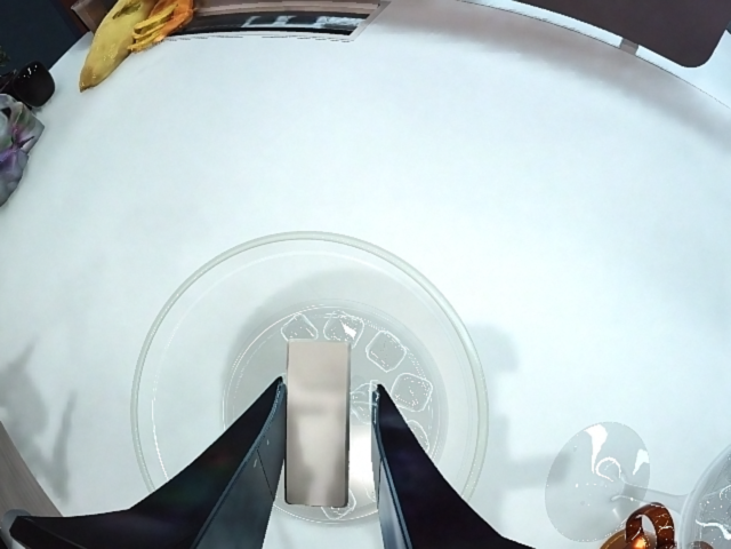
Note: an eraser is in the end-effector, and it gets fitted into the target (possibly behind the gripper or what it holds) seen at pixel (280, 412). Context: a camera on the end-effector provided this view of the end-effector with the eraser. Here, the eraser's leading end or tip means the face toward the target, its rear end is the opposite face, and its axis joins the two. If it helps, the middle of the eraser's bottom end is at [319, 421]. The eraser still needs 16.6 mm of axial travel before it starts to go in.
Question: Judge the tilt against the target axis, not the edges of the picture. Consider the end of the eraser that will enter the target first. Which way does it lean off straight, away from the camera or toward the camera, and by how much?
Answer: Away from the camera, 8.0°

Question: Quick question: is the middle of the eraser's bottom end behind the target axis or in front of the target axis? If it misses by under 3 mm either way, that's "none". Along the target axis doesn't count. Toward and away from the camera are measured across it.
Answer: In front

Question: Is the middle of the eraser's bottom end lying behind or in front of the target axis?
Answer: In front

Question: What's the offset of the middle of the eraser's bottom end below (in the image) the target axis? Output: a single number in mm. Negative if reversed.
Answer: 3.1

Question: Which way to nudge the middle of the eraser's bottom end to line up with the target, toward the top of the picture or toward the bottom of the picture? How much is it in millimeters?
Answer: 3.1 mm up

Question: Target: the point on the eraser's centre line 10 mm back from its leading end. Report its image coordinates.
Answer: [316, 426]

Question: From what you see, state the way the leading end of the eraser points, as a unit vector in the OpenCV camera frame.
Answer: [-0.02, 0.27, 0.96]

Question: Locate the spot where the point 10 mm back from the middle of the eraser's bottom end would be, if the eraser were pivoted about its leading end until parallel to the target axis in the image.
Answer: [311, 422]

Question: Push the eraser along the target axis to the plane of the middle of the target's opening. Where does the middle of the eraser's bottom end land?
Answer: [330, 421]

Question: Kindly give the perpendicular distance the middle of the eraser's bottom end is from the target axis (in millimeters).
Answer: 19.7
